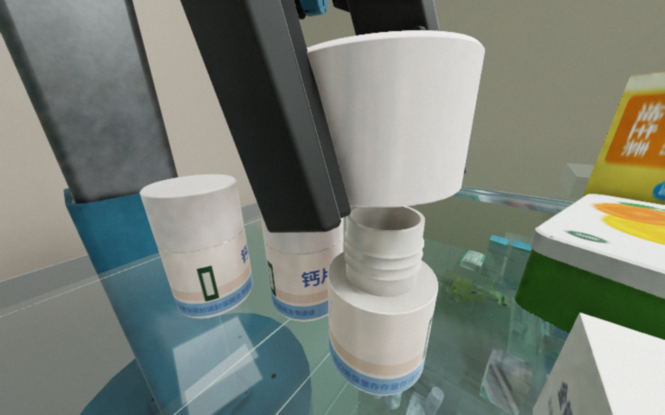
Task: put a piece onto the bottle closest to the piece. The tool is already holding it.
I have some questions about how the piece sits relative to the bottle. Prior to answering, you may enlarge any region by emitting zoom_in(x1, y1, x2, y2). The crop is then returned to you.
zoom_in(240, 10, 590, 360)
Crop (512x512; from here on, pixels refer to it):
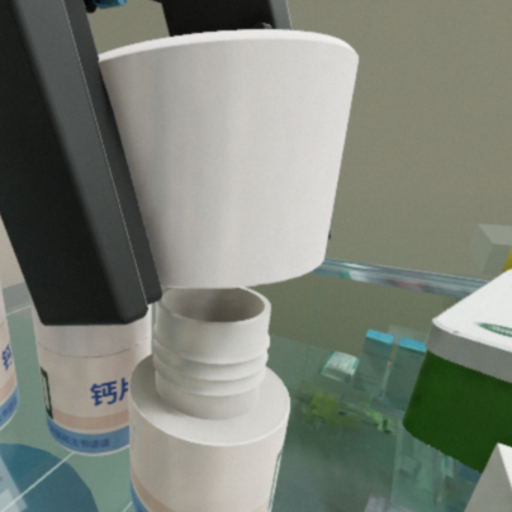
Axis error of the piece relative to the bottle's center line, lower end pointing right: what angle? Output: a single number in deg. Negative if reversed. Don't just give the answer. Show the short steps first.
Lower end at (196, 247)
20 mm back along its center line: (199, 123)
If it were straight, that would be at (202, 123)
The difference has a component of 3.0 px left
At about 6.47 px/mm, that's 3.0 / 6.47 = 0.5 mm
Its upper end leans asin(0.5 / 20) = 1° that way, so its lower end points right
Answer: +1
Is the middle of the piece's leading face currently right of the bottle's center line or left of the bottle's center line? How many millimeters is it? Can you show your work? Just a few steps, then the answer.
Lower end at (196, 247), bottle at (211, 300)
Gap along the axis ≈ 16.0 mm
Pushed straight on, it lands at (192, 327)
Its miss has a component of 17.9 px left
Scale that way ≈ 4.74 px/mm
Offset = 17.9 / 4.74 = 3.8 mm
Answer: left, 3.8 mm
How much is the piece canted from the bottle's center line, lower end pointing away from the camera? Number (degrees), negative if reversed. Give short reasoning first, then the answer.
If it were straight, the piece would be seen about 76° from end-on
It's seen about 75° from end-on
Its upper end leans 76 - 75 = 1° towards the camera, so its lower end points away from the camera
Answer: +1
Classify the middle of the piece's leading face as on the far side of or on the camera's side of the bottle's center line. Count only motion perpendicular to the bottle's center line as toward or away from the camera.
camera's side
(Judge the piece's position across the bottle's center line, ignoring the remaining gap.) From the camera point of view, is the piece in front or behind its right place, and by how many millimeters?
In front, 14.9 mm
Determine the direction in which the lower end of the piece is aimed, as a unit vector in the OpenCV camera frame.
[0.04, 0.93, 0.37]
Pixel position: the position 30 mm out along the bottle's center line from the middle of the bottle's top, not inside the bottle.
(221, 163)
